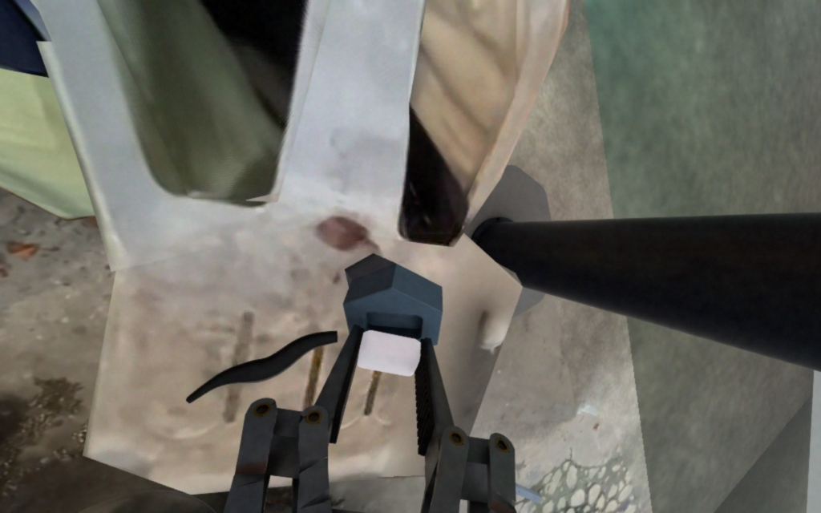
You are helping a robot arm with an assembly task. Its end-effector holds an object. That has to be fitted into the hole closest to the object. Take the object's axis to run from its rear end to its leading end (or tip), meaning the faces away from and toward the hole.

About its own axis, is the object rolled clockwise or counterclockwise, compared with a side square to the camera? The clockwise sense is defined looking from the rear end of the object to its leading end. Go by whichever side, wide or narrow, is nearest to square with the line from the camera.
Clockwise
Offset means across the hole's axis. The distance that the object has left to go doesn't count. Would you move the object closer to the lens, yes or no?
Yes
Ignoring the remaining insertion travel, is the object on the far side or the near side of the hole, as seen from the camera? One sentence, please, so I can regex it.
It is on the far side.
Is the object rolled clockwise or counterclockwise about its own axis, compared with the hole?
Clockwise
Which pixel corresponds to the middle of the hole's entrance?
[392, 326]
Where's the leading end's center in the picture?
[390, 342]
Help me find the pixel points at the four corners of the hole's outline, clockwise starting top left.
[361, 310], [423, 315], [421, 340], [365, 335]
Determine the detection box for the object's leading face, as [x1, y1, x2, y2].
[362, 327, 420, 356]
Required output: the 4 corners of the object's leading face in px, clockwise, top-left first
[366, 327], [420, 338], [412, 356], [362, 346]
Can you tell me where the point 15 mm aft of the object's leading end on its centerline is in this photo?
[387, 363]
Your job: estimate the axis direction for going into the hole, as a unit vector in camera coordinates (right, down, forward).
[0.08, -0.62, 0.78]
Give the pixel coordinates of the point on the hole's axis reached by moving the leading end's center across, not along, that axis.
[390, 340]
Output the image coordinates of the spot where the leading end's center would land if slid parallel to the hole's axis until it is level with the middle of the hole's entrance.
[392, 328]
